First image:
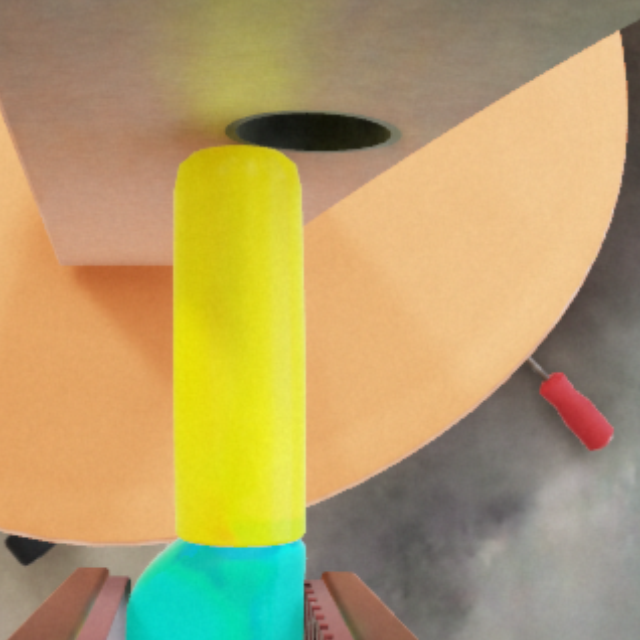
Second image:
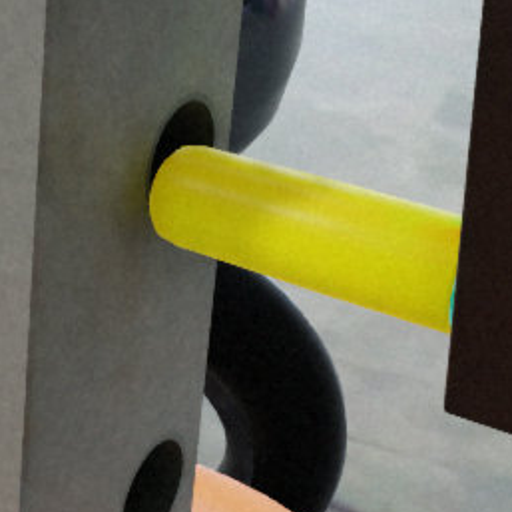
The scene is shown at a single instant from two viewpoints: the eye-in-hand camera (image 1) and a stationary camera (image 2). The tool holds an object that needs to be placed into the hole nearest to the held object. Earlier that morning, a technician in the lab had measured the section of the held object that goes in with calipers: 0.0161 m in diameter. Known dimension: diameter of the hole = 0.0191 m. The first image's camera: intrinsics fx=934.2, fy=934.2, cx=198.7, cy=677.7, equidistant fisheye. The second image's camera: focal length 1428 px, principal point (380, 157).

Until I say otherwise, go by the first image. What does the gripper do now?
Move the object 9.3 mm right. Then push it straight in.
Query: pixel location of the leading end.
(237, 150)
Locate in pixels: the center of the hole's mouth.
(313, 133)
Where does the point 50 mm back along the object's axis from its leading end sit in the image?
(240, 541)
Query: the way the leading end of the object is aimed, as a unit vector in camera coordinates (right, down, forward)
[-0.01, -0.94, -0.33]
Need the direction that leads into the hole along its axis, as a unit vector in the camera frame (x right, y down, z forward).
[0.01, -0.95, -0.32]
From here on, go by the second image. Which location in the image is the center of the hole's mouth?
(183, 159)
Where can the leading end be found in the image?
(164, 187)
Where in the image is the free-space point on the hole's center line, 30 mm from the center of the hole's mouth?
(355, 208)
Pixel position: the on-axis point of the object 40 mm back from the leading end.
(408, 260)
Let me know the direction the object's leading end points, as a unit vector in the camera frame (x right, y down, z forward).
[-0.91, -0.25, 0.32]
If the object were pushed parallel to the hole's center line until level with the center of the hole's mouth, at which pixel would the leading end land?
(150, 183)
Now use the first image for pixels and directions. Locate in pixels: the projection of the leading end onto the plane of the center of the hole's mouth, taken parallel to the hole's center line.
(237, 131)
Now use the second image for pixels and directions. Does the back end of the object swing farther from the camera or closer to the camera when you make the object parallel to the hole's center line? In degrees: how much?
closer, 1°
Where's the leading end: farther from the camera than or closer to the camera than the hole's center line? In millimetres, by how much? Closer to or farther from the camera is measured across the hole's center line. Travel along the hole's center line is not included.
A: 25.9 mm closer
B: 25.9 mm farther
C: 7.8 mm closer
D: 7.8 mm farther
C
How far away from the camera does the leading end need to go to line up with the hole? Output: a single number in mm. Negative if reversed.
7.8
